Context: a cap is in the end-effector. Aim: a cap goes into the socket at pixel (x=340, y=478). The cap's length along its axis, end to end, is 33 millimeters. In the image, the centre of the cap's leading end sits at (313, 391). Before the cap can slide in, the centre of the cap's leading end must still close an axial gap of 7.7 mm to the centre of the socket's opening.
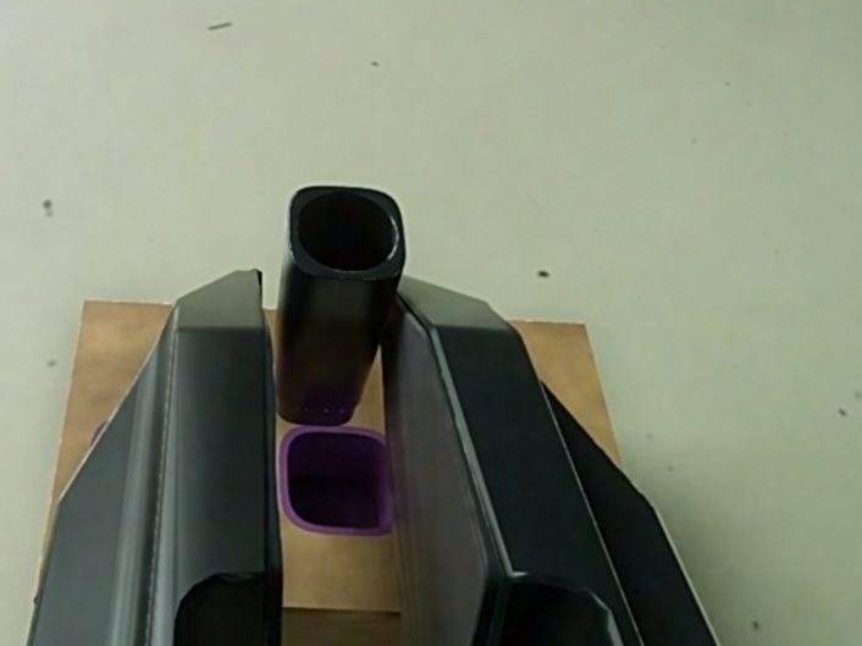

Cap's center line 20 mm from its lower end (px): (331, 304)
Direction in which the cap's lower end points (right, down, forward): [-0.03, 0.56, 0.83]
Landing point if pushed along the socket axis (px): (306, 425)
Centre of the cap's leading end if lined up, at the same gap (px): (349, 445)
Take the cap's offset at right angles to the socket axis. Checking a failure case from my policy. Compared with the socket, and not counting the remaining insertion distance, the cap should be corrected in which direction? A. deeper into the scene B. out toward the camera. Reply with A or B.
B
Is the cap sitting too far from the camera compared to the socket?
Yes
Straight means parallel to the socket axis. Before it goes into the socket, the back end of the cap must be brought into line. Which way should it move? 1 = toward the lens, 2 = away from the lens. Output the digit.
2
